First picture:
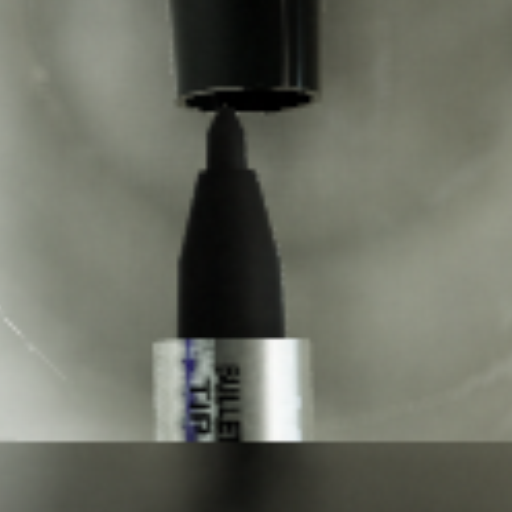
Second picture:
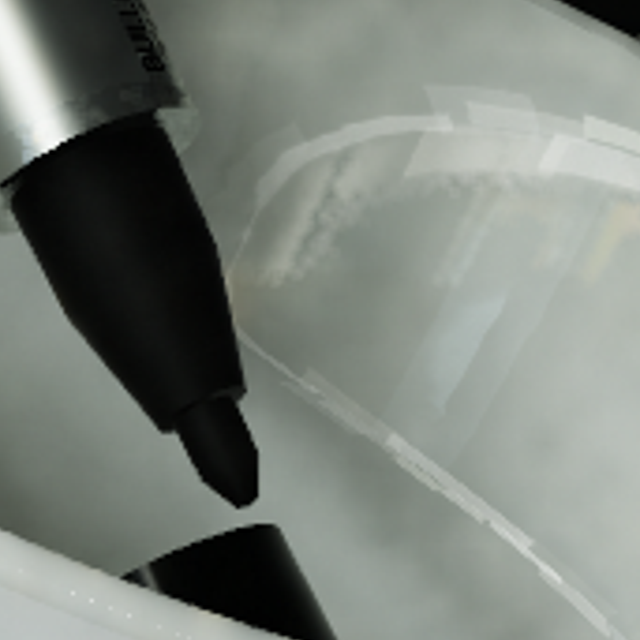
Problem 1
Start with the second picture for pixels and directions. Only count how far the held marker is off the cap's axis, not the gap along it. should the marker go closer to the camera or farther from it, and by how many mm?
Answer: farther from the camera, 2 mm
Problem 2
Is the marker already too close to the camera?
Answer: Yes
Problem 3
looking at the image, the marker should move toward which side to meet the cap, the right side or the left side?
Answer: the left side
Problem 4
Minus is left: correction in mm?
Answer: -7 mm
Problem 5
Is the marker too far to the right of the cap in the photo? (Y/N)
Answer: Y
